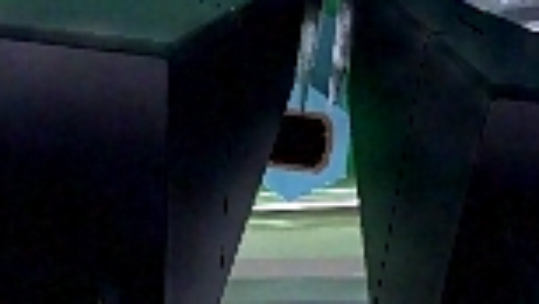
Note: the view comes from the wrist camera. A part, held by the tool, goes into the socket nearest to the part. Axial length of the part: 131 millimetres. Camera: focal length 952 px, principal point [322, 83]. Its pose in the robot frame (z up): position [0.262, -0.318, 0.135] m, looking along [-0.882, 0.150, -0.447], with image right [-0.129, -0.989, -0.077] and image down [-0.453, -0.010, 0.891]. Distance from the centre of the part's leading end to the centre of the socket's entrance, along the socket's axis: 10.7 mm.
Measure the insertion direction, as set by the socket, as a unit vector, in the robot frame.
[-0.89, 0.16, -0.42]

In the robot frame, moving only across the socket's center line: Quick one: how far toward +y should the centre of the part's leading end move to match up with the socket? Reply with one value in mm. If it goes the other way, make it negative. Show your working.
Move to the right ≈ -4.5 mm, along [-0.14, -0.99, -0.08]
Move toward the bottom of the picture ≈ 6.6 mm, along [-0.43, -0.01, 0.90]
y: -4.5 × -0.99 + 6.6 × -0.01 = 4.4 mm
So: 4.4

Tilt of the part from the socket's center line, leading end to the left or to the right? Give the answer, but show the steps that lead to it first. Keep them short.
Leading end at [315, 110]
50 mm back along its center line: [326, 31]
If it were straight, that would be at [317, 111]
The difference has a component of 9.2 px to the right
At about 6.24 px/mm, that's 9.2 / 6.24 = 1.5 mm
Its tail end leans asin(1.5 / 50) = 2° that way, so its leading end points to the left
So: left

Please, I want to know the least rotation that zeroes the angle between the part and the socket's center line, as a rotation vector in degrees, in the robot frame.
[-3, -15, 0]

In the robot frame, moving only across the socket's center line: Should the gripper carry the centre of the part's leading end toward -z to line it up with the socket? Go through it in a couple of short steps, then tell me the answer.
Move to the right ≈ -4.5 mm, along [-0.14, -0.99, -0.08]
Move toward the bottom of the picture ≈ 6.6 mm, along [-0.43, -0.01, 0.90]
z: -4.5 × -0.08 + 6.6 × 0.9 = 6.3 mm
So: no

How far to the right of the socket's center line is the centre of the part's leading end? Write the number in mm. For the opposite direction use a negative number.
4.5

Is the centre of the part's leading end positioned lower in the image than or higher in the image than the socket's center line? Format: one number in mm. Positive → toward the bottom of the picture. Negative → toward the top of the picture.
-6.6

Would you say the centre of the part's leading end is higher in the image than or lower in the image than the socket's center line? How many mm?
6.6 mm higher

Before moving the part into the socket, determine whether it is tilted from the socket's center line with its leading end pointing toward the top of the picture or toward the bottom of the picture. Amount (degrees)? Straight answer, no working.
15° down

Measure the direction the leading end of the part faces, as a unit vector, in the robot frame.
[-0.97, 0.18, -0.17]
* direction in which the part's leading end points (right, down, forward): [-0.04, 0.28, 0.96]
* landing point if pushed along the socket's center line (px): [315, 110]
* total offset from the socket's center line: 8.0 mm
